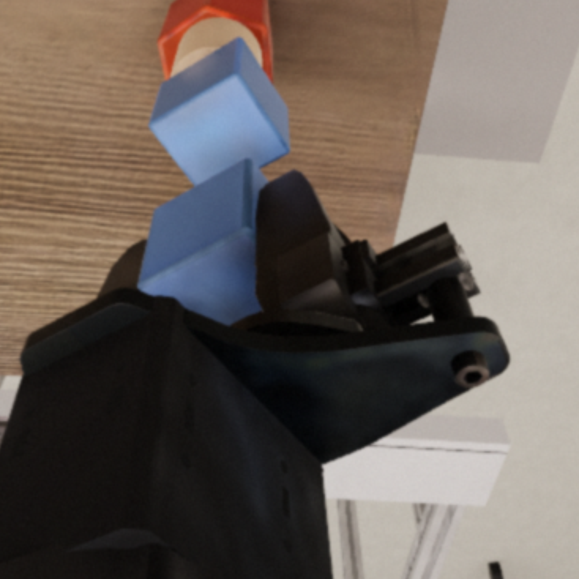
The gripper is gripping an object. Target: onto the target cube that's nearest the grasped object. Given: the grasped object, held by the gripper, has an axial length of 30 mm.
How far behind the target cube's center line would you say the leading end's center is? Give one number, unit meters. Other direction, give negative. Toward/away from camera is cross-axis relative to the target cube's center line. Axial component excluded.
0.0089
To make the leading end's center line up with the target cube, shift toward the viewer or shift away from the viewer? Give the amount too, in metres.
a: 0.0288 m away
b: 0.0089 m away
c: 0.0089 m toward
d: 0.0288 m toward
c
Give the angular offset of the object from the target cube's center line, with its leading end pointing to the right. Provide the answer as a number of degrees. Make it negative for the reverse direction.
0
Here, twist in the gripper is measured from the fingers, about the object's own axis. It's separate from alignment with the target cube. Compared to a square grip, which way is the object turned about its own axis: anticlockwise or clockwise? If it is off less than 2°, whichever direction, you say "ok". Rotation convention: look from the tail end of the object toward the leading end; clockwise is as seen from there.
ok
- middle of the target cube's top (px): (220, 139)
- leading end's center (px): (233, 223)
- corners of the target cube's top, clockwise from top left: (145, 125), (237, 70), (292, 153), (204, 200)
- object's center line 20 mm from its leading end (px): (230, 273)
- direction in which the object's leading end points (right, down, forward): [-0.02, -0.59, 0.81]
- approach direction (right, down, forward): [-0.02, -0.57, 0.82]
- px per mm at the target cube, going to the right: 3.7
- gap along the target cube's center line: 0.0277 m
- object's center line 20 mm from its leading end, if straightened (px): (229, 272)
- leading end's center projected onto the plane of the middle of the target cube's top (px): (237, 169)
